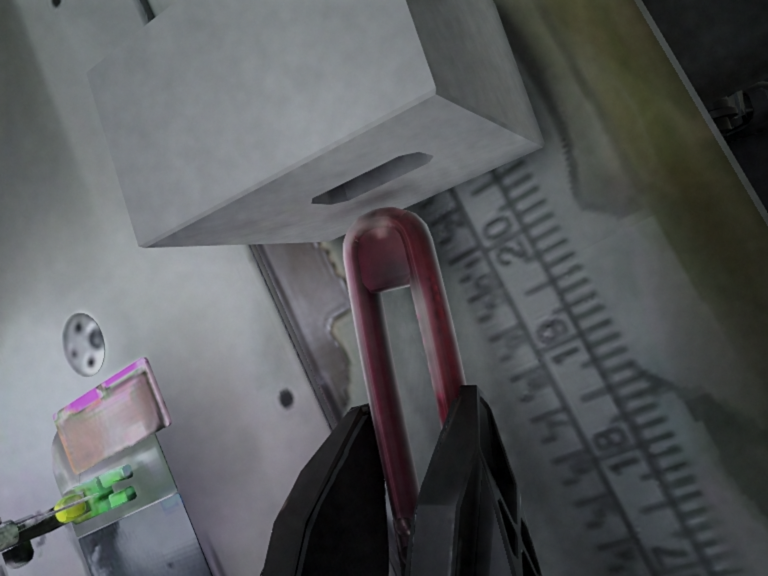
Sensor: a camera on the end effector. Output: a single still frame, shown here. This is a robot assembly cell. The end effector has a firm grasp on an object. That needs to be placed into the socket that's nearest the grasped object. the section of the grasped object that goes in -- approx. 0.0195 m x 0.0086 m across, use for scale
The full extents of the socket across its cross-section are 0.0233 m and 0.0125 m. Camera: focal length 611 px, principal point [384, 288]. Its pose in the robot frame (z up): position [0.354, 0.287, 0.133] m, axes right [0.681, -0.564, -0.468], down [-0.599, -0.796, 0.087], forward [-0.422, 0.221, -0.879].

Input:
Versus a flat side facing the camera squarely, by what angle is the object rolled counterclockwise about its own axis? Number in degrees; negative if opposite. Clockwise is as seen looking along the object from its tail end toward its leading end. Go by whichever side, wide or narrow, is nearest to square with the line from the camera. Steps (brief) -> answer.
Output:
Across its leading end, its midline runs from [356, 216] to [404, 203]
Square to the camera, that would run from [353, 215] to [406, 204]
So it's rolled about 23° counterclockwise
Answer: 23
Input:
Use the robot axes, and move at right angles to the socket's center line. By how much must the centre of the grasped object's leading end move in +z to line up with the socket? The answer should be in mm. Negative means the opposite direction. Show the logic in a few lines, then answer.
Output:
Move right ≈ 0.2 mm, along [0.85, -0.29, -0.44]
Move away from the camera ≈ -16.3 mm, along [-0.42, 0.14, -0.90]
z: 0.2 × -0.44 + -16.3 × -0.9 = 14.6 mm
Answer: 14.6
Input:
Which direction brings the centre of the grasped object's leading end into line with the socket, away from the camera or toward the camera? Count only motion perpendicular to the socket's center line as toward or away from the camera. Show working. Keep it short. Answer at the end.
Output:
Leading end at [380, 210], socket at [371, 180]
Gap along the axis ≈ 2.5 mm
Pushed straight in, it lands at [376, 199]
Its miss has a component of 19.2 px away from the camera
Scale that way ≈ 1.18 px/mm
Offset = 19.2 / 1.18 = 16.3 mm
Answer: toward
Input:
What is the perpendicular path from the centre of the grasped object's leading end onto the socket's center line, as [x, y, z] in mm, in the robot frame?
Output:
[7.0, -2.4, 14.6]
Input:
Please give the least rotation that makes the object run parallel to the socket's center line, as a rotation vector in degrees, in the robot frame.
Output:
[3, -1, 6]
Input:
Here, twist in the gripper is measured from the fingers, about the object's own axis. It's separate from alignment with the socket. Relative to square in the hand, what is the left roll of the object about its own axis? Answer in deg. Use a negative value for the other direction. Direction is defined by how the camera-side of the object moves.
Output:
-7
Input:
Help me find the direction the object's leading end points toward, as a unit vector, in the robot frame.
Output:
[0.43, 0.90, -0.06]
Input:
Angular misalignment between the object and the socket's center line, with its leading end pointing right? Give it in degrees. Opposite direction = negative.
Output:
7
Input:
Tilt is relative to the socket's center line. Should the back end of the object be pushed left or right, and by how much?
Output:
Right, 7°
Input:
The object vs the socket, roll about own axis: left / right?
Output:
right
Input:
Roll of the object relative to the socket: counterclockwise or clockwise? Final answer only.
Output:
clockwise
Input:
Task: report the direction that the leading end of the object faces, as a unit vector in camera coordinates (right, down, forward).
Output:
[-0.19, -0.98, 0.07]
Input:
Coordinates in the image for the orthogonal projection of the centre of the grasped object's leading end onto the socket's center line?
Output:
[375, 193]
